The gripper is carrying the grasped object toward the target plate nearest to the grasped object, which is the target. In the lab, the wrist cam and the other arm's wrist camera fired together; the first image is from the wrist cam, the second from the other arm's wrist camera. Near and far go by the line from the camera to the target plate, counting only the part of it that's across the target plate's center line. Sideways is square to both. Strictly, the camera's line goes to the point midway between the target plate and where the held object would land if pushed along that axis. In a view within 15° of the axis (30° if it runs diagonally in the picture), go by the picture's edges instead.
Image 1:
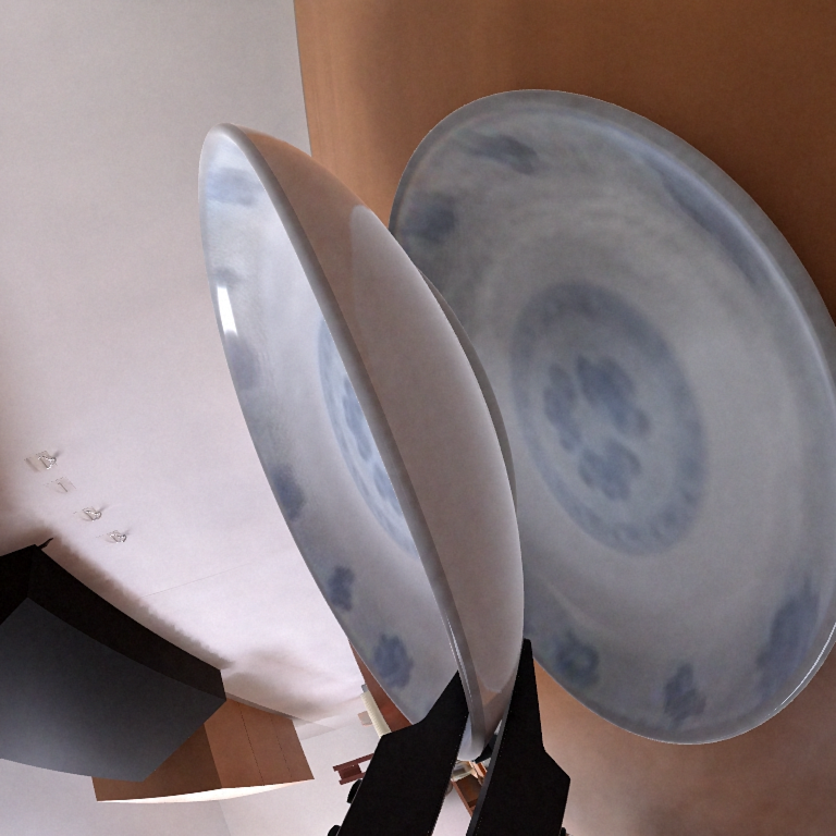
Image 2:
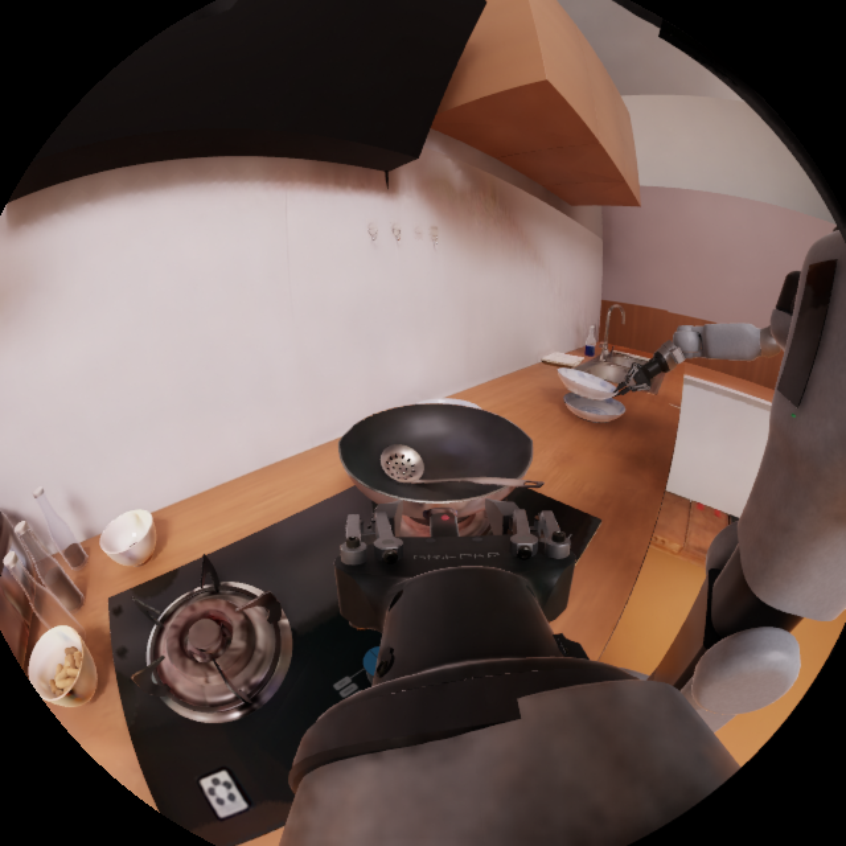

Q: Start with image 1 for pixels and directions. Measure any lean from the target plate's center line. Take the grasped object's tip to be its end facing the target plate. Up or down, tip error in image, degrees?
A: Up 3°
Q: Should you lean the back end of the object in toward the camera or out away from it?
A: away
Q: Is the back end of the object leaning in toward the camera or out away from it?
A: toward
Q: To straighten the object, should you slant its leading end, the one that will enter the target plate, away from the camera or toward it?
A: toward
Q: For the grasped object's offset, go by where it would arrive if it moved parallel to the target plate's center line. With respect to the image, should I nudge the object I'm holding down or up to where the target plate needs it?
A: down
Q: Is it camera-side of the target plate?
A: No.
